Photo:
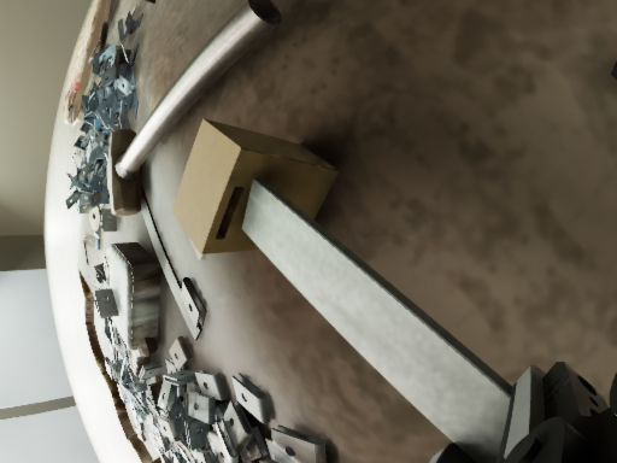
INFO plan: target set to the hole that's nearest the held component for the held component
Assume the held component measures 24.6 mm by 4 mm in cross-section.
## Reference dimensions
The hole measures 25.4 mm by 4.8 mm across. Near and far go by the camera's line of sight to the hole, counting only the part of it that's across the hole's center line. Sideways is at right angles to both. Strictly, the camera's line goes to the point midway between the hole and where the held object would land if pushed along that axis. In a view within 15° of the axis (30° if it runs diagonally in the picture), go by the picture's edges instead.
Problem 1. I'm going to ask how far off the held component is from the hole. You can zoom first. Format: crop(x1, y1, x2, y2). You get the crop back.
crop(150, 120, 400, 370)
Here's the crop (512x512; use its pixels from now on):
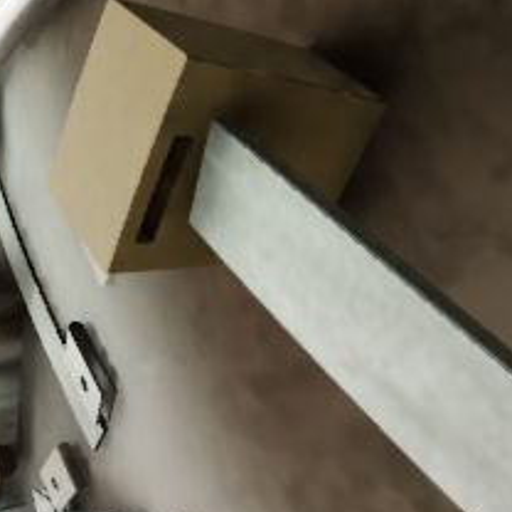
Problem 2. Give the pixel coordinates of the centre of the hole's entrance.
(162, 191)
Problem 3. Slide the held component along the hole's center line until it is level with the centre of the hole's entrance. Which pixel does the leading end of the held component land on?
(203, 167)
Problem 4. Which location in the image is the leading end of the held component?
(206, 170)
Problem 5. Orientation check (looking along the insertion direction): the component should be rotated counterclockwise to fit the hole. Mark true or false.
False
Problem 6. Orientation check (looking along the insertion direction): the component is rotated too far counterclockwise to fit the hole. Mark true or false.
True
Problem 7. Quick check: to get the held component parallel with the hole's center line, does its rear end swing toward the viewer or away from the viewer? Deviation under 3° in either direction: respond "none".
away
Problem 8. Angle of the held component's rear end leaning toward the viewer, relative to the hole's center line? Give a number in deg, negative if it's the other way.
5.0
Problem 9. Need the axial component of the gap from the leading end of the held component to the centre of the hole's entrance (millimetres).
1.2 mm
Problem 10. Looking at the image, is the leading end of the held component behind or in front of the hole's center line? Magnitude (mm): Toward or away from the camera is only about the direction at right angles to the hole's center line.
behind, 3.4 mm
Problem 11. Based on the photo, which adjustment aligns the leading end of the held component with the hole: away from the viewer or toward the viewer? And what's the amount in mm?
toward, 3.4 mm
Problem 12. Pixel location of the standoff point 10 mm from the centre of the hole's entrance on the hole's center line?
(188, 219)
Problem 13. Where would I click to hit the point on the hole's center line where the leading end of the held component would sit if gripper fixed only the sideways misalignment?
(165, 195)
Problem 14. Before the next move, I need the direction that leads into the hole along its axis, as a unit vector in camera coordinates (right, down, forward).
[-0.65, -0.57, 0.51]
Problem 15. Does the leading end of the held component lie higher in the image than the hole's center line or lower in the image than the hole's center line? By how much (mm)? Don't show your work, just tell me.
higher, 9.3 mm
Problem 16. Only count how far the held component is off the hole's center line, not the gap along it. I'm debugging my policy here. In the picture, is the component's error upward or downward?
Upward
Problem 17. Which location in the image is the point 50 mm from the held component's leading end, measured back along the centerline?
(368, 324)
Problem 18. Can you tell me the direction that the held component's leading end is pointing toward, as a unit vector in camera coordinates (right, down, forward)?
[-0.61, -0.53, 0.58]
